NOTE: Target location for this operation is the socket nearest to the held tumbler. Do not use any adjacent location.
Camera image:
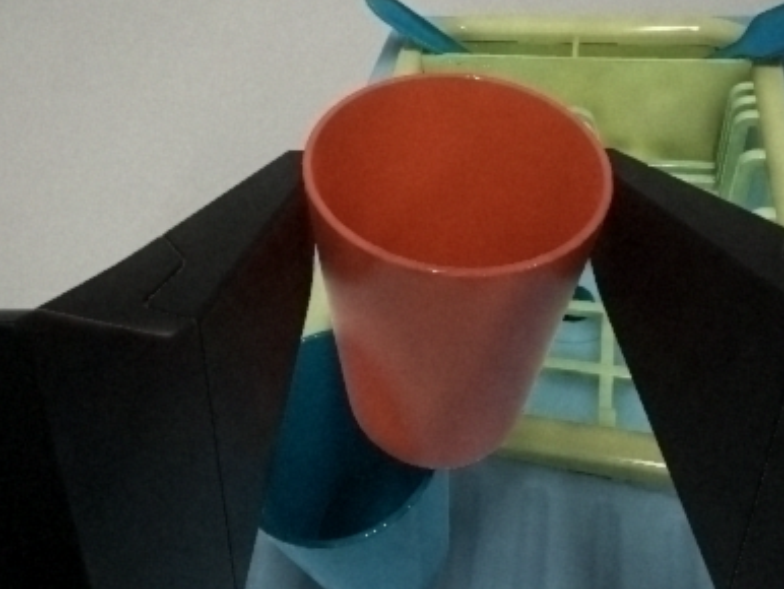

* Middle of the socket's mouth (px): (333, 425)
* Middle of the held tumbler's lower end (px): (434, 385)
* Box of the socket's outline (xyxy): [231, 332, 437, 539]
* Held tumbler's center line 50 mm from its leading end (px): (454, 173)
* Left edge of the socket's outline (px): (230, 465)
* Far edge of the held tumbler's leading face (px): (406, 316)
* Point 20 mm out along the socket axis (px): (307, 366)
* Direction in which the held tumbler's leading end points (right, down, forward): [-0.01, 0.79, 0.61]
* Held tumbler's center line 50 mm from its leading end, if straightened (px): (387, 192)
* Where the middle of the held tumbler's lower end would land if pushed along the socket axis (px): (438, 400)
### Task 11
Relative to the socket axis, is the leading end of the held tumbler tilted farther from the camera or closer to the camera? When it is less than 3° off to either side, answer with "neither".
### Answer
neither
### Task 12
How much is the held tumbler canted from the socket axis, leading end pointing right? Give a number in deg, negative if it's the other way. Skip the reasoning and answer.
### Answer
-11
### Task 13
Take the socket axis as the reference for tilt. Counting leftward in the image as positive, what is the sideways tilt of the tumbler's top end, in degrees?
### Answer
-11°
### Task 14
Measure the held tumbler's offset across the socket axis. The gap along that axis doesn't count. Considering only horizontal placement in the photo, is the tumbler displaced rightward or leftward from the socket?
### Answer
It's displaced rightward.
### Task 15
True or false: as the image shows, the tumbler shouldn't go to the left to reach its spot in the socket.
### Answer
False
